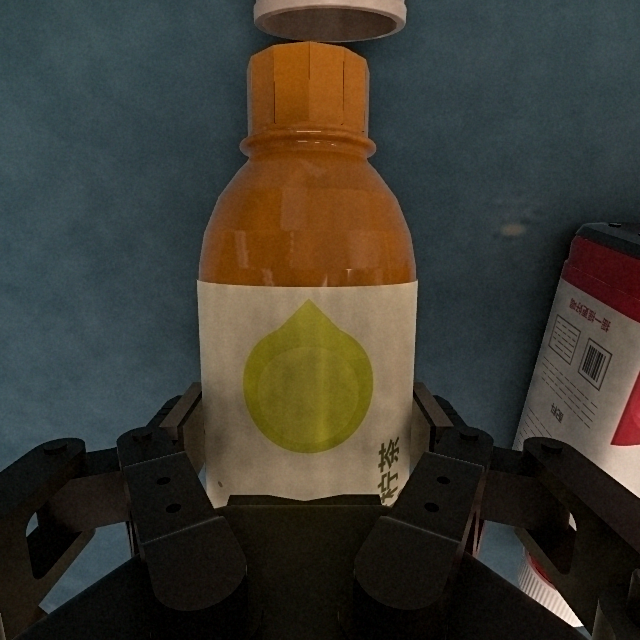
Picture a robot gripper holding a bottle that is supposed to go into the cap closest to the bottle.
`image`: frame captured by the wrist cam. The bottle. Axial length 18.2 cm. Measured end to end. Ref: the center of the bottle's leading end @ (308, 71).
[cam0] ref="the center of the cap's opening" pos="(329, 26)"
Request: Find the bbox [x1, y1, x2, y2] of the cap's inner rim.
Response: [262, 7, 397, 40]
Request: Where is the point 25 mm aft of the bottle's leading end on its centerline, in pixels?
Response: (308, 162)
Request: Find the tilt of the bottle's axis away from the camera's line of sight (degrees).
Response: 69
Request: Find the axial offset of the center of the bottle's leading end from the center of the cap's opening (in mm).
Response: 10.6
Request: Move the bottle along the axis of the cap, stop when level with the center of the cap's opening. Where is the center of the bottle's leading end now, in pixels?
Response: (308, 27)
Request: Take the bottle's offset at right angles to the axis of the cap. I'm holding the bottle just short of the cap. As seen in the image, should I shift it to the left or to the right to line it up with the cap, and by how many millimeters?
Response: To the right, 5.9 mm
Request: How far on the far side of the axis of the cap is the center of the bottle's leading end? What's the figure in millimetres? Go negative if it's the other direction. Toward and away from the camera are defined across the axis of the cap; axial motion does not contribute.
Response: 1.4
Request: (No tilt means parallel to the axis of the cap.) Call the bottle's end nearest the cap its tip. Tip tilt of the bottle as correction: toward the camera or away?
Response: As correction, the tip should be tilted 14° toward the camera.
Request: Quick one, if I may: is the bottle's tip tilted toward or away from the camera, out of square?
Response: Away
